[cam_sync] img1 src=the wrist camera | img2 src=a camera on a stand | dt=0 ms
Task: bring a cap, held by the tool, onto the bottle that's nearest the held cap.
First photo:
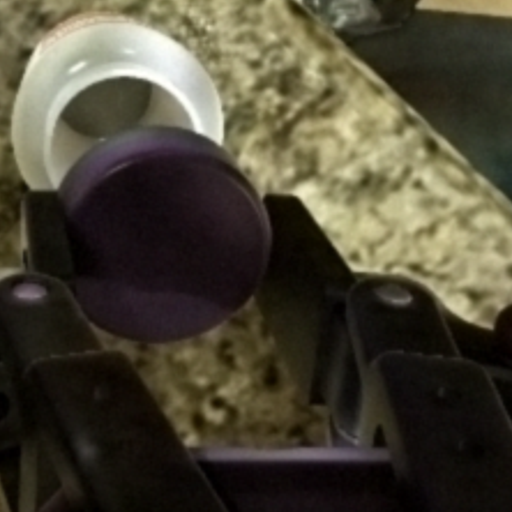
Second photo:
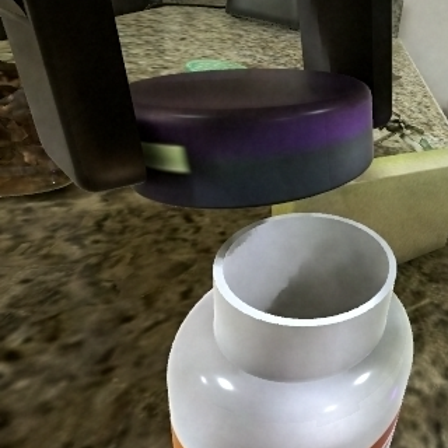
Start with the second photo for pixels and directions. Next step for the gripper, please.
Swing the cap's rear end 10° right and 6° closer to the camera, pivoting on its leading end. Move the cap 9.7 mm right and 5.9 mm closer to the camera. Then guide it straight on.
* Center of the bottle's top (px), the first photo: (123, 148)
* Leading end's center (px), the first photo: (151, 220)
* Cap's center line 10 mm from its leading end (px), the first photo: (161, 244)
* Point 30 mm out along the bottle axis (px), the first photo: (135, 180)
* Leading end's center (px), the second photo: (264, 160)
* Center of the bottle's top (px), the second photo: (312, 259)
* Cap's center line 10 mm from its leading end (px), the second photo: (255, 106)
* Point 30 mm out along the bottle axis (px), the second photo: (327, 117)
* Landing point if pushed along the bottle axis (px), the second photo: (261, 240)
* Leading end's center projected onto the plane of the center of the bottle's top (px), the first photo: (143, 197)
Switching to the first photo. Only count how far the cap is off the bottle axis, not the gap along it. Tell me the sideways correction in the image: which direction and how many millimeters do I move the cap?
Left, 4.3 mm
